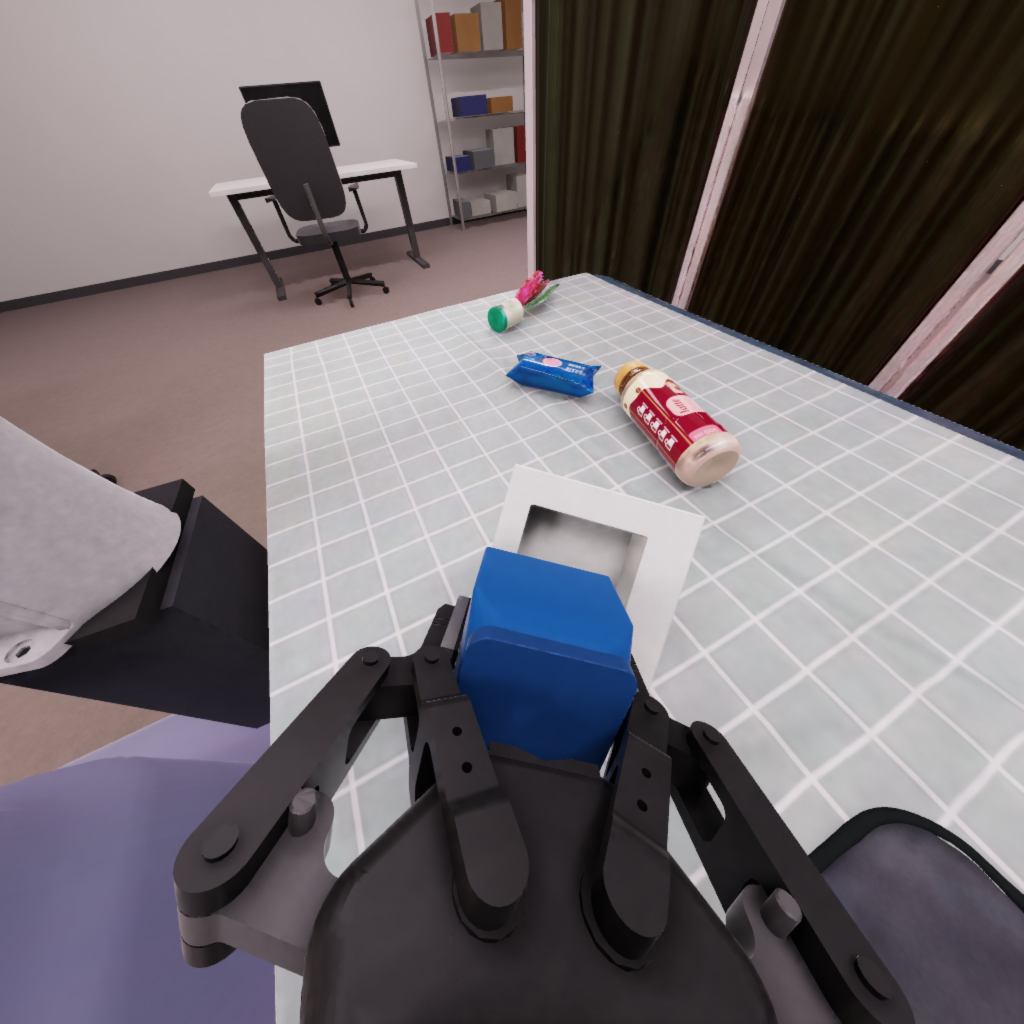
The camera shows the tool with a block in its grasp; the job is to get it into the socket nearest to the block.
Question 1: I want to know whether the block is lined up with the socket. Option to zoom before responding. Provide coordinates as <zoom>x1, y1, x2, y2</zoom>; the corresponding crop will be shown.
<zoom>390, 380, 800, 790</zoom>
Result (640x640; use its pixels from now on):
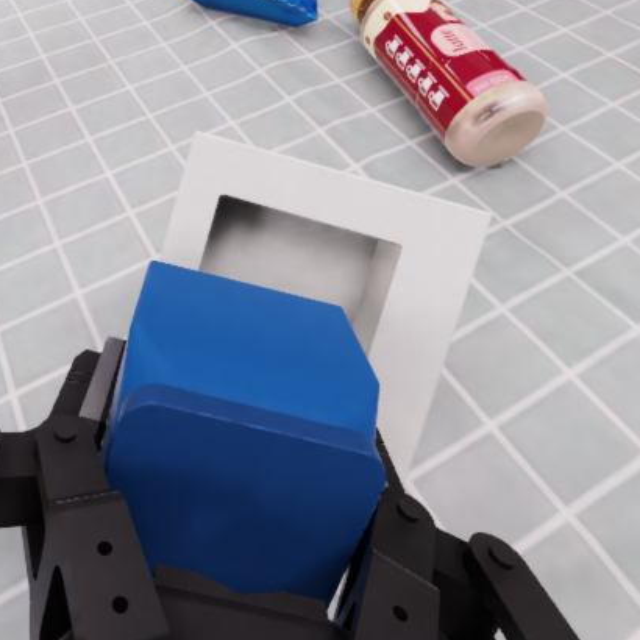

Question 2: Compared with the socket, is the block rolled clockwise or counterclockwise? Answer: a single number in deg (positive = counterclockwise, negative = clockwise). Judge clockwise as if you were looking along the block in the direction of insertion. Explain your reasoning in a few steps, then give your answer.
Across its leading end, its midline runs from [129, 343] to [312, 388]
Matched to the socket, that would run from [129, 342] to [312, 389]
So it's rolled about 1° counterclockwise
Answer: 1

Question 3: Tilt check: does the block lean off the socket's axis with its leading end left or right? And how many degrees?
4° right

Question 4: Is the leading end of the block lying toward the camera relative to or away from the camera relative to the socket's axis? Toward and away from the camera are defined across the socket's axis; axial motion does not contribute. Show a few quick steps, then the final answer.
Leading end at [221, 366], socket at [284, 308]
Gap along the axis ≈ 11.3 mm
Pushed straight in, it lands at [220, 354]
Its miss has a component of 27.5 px away from the camera
Scale that way ≈ 2.84 px/mm
Offset = 27.5 / 2.84 = 9.7 mm
Answer: away

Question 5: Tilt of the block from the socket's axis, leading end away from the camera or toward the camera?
toward

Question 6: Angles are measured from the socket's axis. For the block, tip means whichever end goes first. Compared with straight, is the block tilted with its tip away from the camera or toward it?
It's tilted with its tip toward the camera.

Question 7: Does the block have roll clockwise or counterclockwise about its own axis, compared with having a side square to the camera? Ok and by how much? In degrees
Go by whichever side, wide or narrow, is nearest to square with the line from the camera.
16° clockwise

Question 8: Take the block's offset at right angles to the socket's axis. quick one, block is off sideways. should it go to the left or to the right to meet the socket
to the right

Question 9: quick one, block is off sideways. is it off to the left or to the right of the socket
to the left
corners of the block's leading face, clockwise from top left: [150, 258], [344, 306], [285, 461], [110, 420]
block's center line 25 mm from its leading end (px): [222, 419]
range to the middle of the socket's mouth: 18.4 cm
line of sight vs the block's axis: 34°
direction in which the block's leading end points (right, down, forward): [0.04, -0.30, 0.95]
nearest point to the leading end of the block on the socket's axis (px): [289, 317]
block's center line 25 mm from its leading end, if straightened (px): [223, 399]
